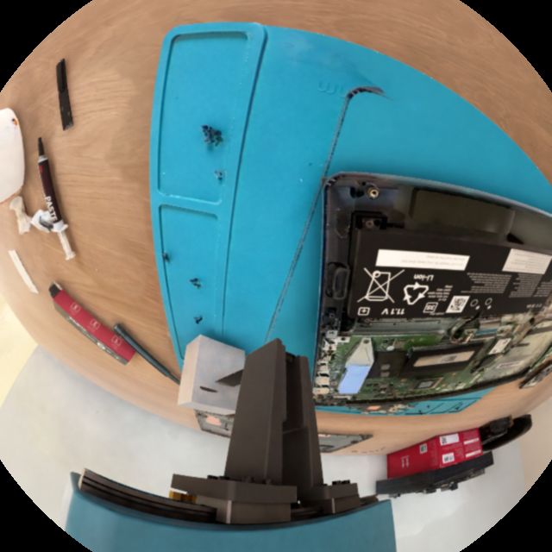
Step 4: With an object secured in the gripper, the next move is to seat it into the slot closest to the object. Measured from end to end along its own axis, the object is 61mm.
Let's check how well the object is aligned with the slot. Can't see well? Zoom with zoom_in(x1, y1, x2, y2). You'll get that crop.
zoom_in(150, 330, 250, 430)
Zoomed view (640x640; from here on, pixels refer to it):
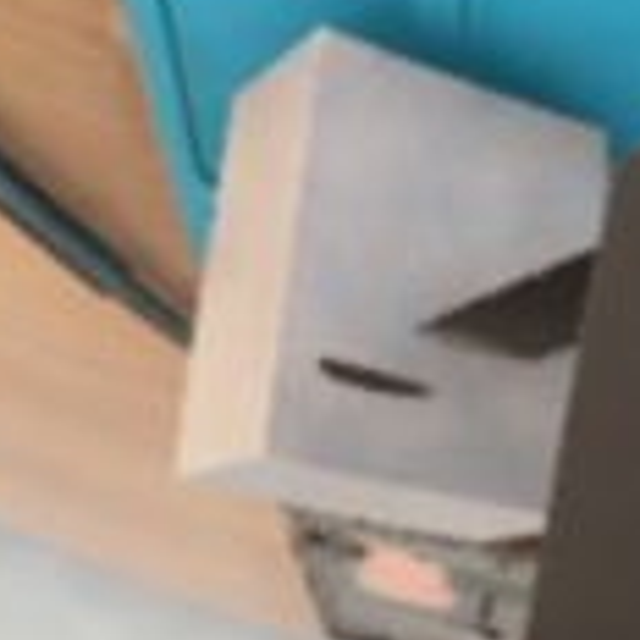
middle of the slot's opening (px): (377, 381)
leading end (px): (468, 349)
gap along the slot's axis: 25.1 mm
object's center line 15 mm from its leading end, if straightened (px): (544, 321)
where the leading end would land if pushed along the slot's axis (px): (363, 385)
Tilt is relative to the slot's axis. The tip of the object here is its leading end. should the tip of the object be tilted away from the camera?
yes
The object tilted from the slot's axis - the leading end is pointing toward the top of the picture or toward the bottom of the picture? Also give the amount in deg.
down, 1°
